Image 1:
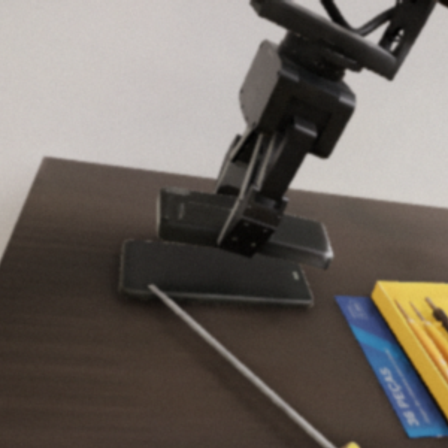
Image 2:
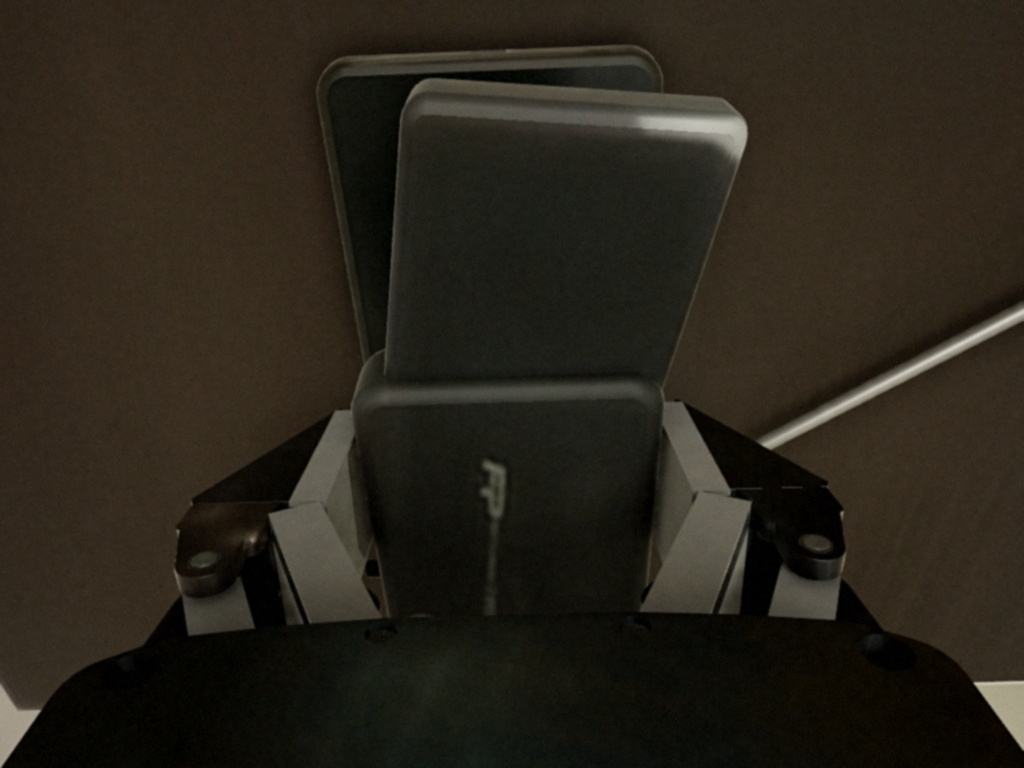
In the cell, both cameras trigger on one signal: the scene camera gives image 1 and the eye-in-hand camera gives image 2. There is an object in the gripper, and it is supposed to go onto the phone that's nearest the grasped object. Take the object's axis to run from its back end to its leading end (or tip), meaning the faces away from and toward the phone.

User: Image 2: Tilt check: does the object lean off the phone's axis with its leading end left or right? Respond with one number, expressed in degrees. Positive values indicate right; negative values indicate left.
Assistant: 1

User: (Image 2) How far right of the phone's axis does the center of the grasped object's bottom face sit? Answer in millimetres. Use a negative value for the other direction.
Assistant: 3.2

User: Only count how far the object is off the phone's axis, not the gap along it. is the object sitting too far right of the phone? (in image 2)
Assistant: yes

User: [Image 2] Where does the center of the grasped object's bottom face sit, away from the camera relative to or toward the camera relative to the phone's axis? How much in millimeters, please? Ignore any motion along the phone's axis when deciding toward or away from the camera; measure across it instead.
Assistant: 12.5 mm toward

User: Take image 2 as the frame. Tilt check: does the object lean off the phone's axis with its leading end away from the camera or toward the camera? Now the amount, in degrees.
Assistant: 3° away
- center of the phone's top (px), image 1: (217, 269)
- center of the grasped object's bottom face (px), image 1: (241, 234)
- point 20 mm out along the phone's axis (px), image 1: (221, 248)
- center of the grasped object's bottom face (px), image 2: (518, 413)
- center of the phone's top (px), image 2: (503, 366)
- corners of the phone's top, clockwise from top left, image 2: (309, 65), (667, 51), (626, 557), (398, 566)
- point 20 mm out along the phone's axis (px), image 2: (504, 414)
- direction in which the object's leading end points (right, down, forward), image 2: [-0.01, -0.54, 0.84]
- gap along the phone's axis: 35.8 mm
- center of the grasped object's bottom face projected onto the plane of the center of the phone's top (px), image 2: (514, 323)
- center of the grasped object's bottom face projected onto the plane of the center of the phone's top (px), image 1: (233, 273)
